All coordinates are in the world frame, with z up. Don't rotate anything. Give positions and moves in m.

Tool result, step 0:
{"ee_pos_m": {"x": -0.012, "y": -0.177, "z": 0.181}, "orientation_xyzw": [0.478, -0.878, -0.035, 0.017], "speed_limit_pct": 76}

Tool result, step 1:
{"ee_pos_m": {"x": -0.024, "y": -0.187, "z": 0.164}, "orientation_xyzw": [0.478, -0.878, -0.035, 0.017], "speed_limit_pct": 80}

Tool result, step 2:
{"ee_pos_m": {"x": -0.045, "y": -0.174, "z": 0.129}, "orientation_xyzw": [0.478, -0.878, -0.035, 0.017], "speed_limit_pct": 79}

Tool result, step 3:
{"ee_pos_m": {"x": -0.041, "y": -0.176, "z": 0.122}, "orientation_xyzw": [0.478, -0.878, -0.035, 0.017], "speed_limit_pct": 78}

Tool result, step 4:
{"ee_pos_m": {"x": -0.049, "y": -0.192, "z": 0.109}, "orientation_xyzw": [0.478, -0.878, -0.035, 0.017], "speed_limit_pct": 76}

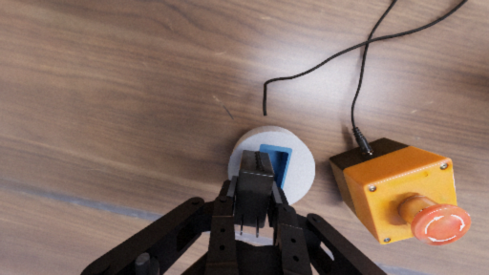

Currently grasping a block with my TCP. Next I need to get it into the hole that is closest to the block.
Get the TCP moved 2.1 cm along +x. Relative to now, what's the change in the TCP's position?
{"x": 0.021, "y": 0.000, "z": 0.000}
